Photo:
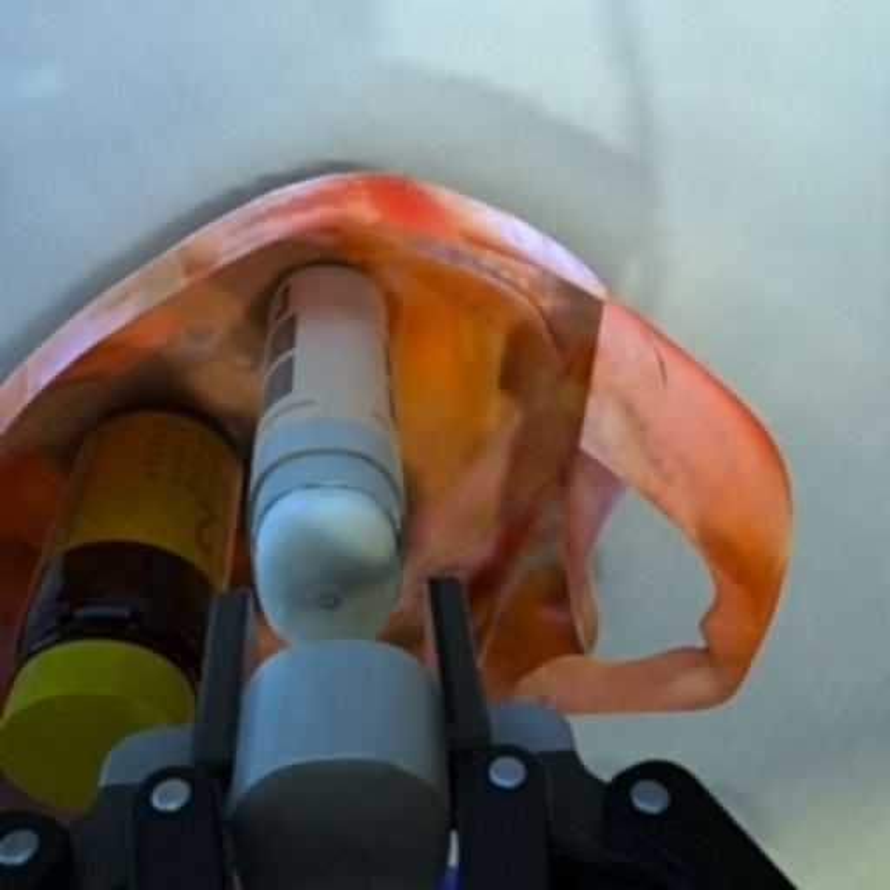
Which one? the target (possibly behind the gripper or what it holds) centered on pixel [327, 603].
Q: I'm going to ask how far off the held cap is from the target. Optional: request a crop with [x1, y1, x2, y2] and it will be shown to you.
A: [100, 430, 560, 890]
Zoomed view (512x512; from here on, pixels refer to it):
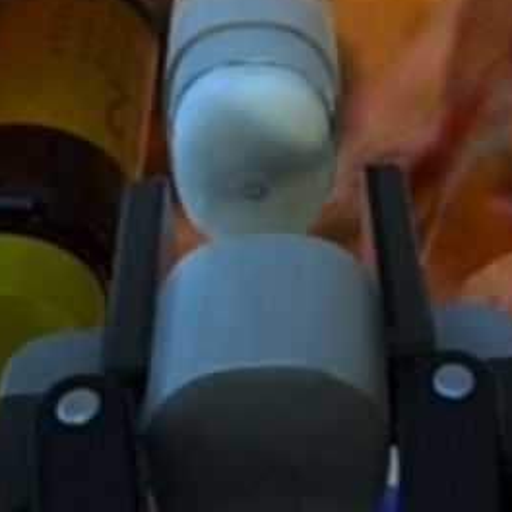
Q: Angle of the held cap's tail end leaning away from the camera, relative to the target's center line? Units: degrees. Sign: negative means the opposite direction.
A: 1.0
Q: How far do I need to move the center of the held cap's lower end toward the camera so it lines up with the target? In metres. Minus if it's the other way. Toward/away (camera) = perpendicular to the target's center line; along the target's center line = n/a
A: -0.0017
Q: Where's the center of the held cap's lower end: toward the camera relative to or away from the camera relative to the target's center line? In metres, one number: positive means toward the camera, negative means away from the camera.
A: 0.0017
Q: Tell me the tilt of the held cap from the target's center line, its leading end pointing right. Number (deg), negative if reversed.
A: 0.7
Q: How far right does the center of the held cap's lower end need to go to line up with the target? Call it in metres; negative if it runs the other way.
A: -0.0029
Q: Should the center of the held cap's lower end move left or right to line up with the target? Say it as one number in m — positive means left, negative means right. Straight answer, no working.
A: 0.0029
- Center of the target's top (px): (252, 193)
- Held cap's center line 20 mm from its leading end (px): (268, 467)
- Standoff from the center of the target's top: 0.0319 m
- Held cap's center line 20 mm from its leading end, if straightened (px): (271, 465)
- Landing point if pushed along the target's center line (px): (270, 186)
